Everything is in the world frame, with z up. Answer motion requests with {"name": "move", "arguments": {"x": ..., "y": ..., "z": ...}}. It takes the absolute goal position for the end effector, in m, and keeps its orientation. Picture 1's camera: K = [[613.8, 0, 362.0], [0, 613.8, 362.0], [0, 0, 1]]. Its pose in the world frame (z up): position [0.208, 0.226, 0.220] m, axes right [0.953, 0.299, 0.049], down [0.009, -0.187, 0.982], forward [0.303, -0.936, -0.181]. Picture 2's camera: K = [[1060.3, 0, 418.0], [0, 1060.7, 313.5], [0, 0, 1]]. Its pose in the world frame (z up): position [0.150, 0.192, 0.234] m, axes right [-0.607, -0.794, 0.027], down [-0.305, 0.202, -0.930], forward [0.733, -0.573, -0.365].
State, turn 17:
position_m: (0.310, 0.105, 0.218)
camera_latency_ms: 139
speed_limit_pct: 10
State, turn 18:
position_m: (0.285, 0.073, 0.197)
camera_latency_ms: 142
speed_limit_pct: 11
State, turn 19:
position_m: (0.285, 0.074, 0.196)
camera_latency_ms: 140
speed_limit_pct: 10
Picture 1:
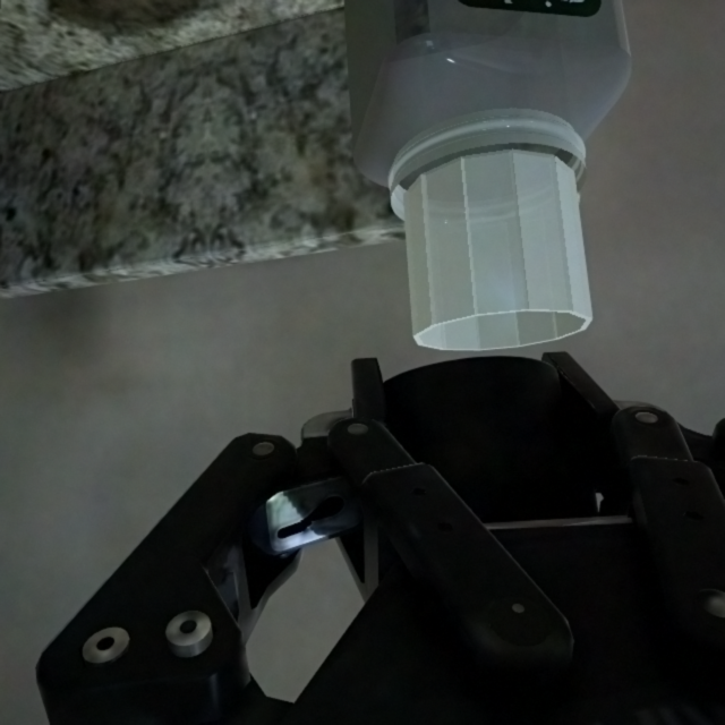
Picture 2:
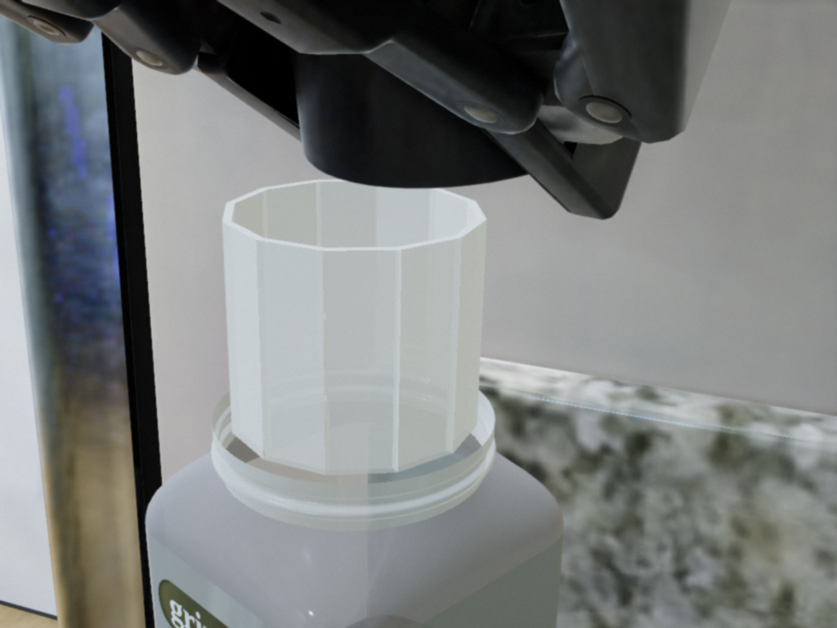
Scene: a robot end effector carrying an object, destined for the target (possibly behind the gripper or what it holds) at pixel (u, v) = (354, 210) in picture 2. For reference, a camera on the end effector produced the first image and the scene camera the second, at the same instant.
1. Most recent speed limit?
10%
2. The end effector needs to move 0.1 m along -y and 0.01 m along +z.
{"name": "move", "arguments": {"x": 0.285, "y": -0.026, "z": 0.206}}
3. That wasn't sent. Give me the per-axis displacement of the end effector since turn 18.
(0.000, 0.001, -0.001)
